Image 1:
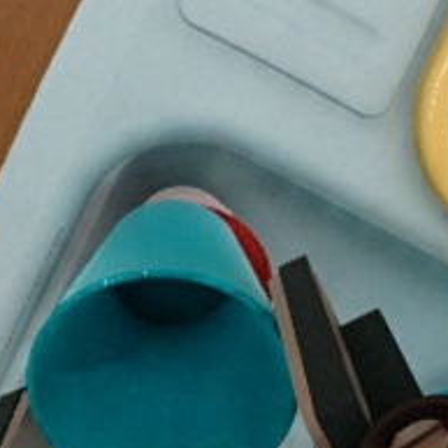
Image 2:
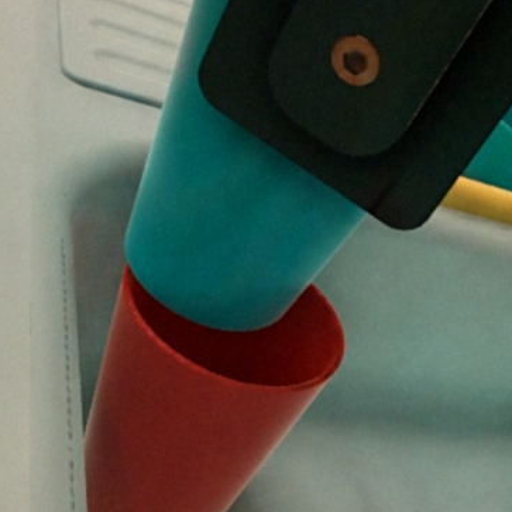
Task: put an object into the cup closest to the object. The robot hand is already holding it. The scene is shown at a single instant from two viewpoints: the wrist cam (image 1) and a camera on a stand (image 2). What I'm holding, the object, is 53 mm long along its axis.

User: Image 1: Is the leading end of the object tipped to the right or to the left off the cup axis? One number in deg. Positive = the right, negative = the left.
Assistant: +2
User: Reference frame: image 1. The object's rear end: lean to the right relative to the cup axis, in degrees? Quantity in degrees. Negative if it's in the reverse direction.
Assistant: -2
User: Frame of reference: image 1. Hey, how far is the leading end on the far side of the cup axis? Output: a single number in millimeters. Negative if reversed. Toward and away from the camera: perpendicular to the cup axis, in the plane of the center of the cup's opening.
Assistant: -7.5
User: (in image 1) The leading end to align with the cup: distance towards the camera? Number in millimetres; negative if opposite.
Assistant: -7.5
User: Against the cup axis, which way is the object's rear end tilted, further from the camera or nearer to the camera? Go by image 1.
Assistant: further
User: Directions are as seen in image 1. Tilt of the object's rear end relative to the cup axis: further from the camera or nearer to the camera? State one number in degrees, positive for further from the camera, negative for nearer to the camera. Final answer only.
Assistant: +5
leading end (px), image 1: [172, 265]
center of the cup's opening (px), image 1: [184, 291]
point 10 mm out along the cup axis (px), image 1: [185, 306]
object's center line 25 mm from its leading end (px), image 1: [168, 314]
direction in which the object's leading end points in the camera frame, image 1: [0.05, -0.26, 0.96]
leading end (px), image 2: [211, 266]
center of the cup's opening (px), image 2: [240, 305]
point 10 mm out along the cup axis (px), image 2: [261, 263]
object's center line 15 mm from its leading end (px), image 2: [244, 204]
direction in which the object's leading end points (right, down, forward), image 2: [-0.50, 0.68, 0.53]
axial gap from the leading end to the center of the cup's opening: 3.5 mm
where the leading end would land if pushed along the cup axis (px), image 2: [204, 281]
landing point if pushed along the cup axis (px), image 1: [172, 260]
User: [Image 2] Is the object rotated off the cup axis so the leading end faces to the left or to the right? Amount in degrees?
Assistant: 3° left
